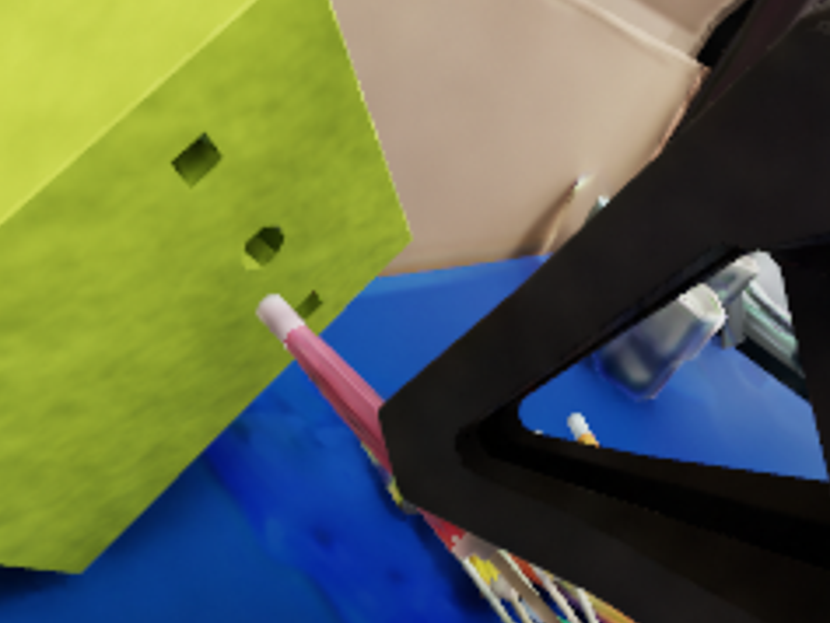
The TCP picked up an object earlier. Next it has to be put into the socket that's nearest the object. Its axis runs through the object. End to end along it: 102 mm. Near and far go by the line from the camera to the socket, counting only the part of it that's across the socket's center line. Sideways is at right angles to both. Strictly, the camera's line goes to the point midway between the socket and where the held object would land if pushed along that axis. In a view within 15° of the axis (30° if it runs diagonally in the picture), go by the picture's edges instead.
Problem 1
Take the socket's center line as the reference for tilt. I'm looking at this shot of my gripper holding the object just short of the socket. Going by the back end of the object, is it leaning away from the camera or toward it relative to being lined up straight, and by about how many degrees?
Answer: Away from the camera, 3°
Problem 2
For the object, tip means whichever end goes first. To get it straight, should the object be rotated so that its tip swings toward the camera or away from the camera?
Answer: Away from the camera
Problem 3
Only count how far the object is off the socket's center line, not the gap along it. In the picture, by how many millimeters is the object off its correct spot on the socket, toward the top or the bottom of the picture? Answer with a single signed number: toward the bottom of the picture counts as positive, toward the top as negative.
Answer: +6.7 mm
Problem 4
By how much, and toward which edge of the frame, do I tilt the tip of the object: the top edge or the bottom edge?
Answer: 5° toward the bottom edge
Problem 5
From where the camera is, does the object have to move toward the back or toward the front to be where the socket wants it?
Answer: back
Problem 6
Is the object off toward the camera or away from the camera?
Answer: toward the camera
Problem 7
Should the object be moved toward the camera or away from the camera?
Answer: away from the camera
